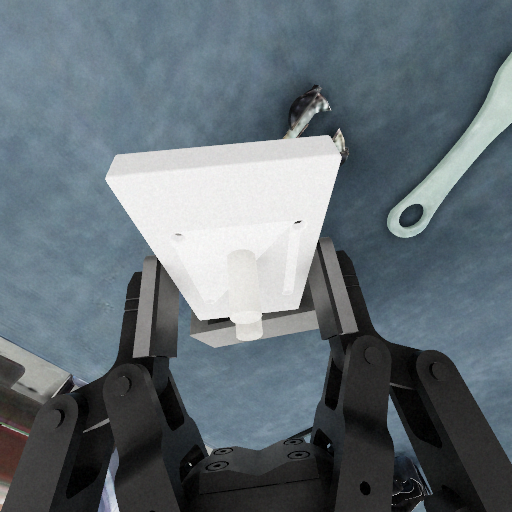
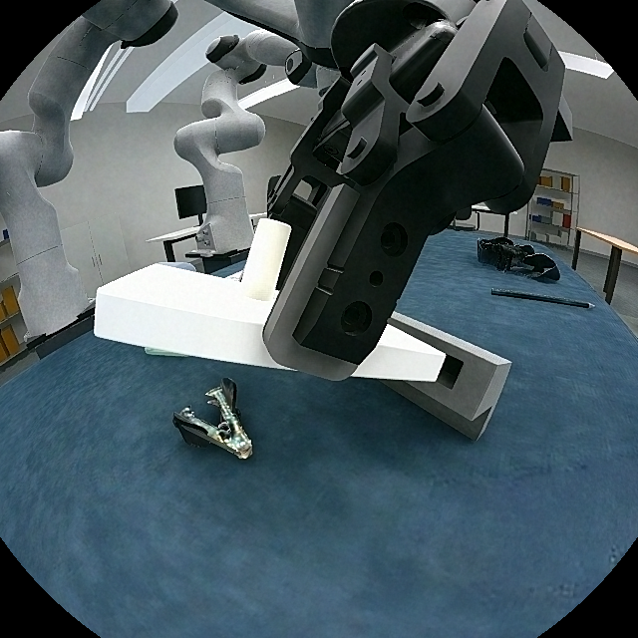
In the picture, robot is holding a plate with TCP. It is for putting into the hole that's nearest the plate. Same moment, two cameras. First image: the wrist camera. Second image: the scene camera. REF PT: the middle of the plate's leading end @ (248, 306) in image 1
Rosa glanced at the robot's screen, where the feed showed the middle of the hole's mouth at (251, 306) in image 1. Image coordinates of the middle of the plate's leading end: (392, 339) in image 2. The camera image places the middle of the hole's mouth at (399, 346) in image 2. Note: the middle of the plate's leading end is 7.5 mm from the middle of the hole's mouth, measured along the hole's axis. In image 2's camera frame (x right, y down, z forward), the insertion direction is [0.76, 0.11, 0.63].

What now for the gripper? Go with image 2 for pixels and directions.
Tilt the plate's rear end 4° down in the image and 14° towards the camera, pivoting on its leading end. Shift the plate 2.7 mm down in the image and 0.8 mm away from the camera. Then guide it straight in.
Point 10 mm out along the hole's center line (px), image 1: (246, 301)
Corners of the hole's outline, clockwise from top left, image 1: (208, 307), (296, 288), (300, 306), (207, 324)
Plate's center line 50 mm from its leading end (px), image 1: (241, 260)
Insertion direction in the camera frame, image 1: [0.28, 0.53, 0.80]
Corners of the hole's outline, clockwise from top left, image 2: (357, 312), (464, 362), (451, 390), (350, 334)
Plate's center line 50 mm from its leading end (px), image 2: (277, 317)
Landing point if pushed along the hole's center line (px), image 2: (401, 340)
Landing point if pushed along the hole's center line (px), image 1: (252, 311)
